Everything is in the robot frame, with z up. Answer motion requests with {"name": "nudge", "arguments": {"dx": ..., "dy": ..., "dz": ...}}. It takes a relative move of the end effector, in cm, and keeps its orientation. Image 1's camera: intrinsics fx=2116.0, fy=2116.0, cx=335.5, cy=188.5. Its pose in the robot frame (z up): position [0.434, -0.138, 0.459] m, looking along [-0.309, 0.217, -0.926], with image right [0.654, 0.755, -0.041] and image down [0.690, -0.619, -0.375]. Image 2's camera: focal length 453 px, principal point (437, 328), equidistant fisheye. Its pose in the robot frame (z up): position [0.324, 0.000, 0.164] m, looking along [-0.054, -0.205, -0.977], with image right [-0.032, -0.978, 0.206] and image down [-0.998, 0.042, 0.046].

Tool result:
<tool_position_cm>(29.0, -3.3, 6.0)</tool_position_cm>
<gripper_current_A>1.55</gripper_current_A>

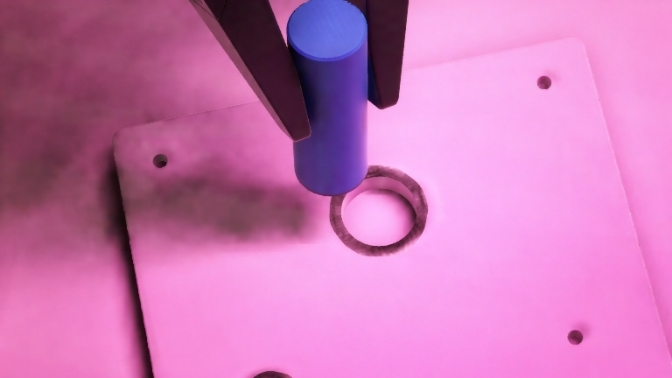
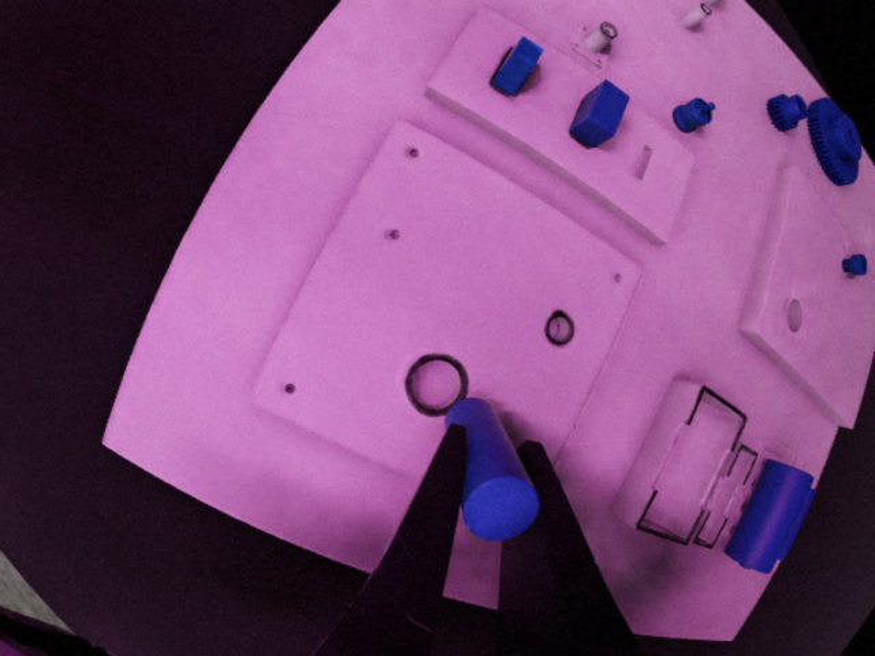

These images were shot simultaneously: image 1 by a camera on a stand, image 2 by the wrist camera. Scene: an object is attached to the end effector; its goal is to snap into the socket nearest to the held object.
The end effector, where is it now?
(29.0, -3.3, 6.0)
